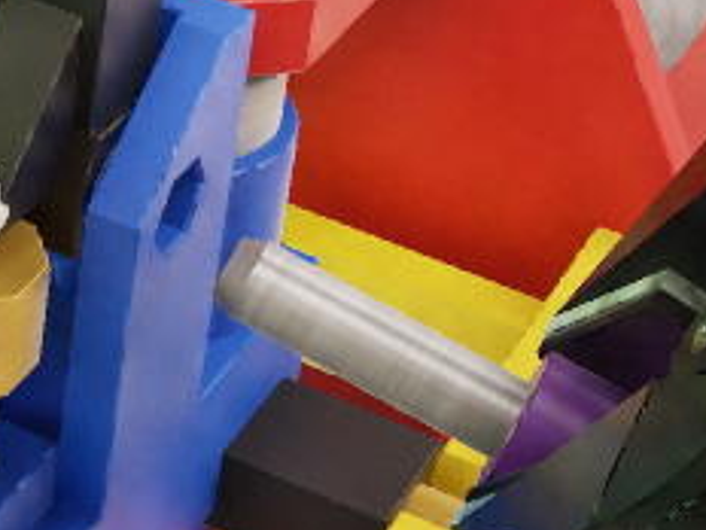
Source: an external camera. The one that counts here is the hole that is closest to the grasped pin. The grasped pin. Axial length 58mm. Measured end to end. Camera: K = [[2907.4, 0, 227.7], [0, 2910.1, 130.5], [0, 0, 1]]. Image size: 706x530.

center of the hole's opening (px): [179, 209]
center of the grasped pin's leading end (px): [226, 266]
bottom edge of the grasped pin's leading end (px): [208, 300]
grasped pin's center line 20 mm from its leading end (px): [414, 369]
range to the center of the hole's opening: 27.3 cm
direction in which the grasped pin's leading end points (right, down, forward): [-0.88, -0.47, 0.06]
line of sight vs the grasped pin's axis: 88°
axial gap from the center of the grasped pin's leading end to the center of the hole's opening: 6.0 mm
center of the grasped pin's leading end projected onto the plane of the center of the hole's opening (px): [169, 243]

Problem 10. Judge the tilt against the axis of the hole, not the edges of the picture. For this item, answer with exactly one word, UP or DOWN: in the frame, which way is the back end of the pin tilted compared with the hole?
DOWN

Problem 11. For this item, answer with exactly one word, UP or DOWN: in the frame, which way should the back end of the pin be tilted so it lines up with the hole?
UP

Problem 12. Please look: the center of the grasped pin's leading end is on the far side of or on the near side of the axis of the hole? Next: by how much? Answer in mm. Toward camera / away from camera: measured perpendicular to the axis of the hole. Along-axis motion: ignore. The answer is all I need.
1.1 mm to the far side

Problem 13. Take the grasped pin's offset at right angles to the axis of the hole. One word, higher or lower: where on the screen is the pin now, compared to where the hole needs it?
lower

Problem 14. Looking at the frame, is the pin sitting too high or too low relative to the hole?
Too low

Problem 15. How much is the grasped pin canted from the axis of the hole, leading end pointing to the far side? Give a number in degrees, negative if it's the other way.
-15

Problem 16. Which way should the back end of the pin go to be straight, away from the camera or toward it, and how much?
Toward the camera, 15 degrees.
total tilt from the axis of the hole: 16°
